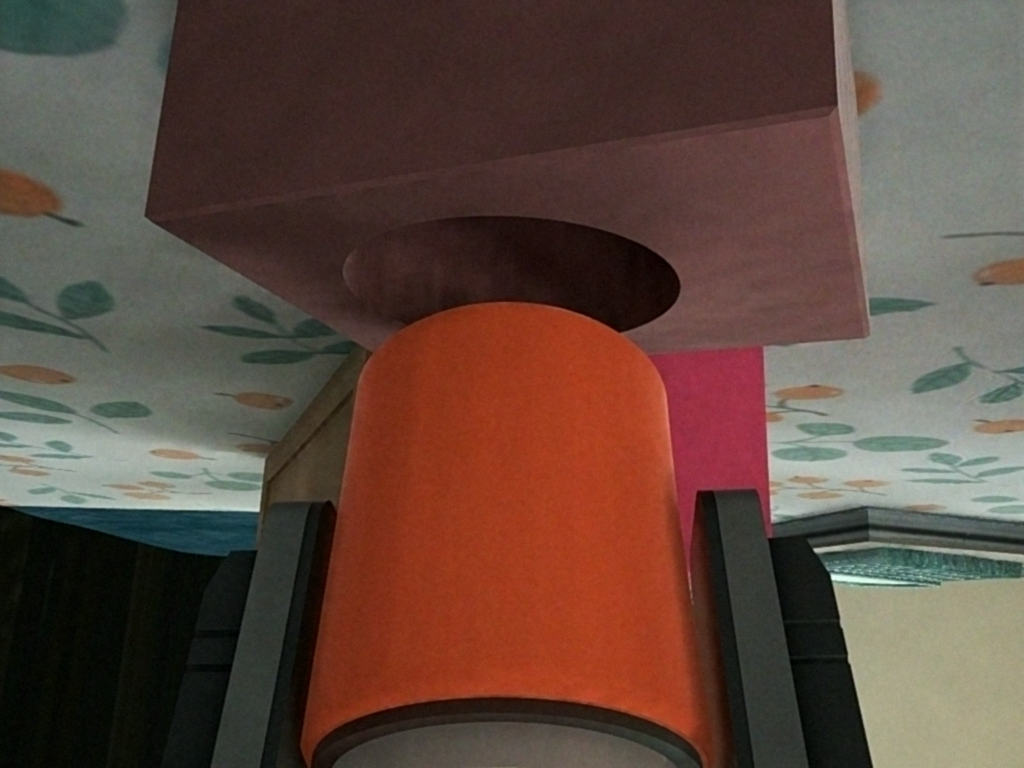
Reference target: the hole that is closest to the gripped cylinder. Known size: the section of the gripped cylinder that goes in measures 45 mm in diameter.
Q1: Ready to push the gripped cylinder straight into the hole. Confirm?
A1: No. Tilt the gripped cylinder's tail end 23.4° to the far side, pivoting on its leading end. Move the gripped cylinder 0.7 mm left and 11.7 mm to the near side. Then push it straight in.
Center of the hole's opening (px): [512, 290]
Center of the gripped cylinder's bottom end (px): [512, 405]
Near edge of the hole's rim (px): [515, 215]
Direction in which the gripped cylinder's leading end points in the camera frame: [0.02, -0.78, 0.63]
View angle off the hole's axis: 68.9°
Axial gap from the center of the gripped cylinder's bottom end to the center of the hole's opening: 13.1 mm
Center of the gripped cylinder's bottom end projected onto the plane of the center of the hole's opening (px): [516, 319]
